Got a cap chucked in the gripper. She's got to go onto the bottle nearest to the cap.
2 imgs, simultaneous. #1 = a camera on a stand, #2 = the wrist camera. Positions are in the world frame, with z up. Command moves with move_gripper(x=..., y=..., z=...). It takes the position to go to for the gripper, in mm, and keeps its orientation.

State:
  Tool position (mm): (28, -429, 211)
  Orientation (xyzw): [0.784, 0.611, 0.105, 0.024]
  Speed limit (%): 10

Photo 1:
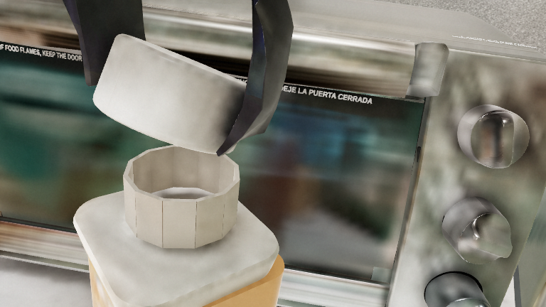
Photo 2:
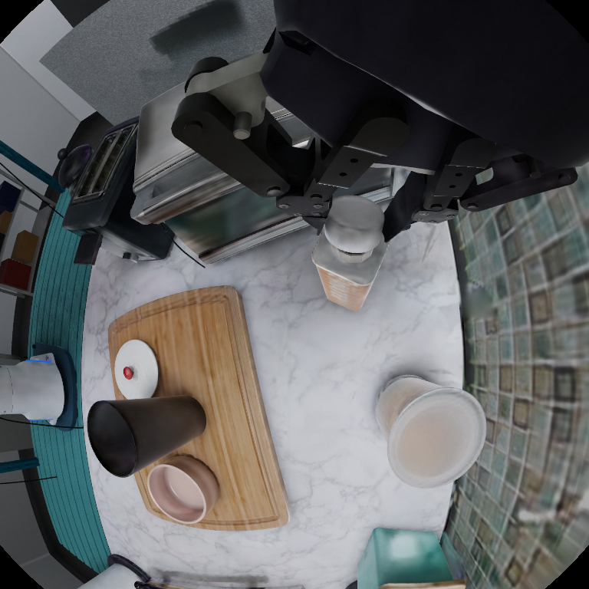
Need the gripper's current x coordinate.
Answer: 28
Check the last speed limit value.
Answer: 10%
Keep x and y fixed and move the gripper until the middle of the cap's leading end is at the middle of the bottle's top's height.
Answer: move_gripper(x=28, y=-429, z=194)
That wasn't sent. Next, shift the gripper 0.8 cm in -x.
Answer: move_gripper(x=20, y=-429, z=211)
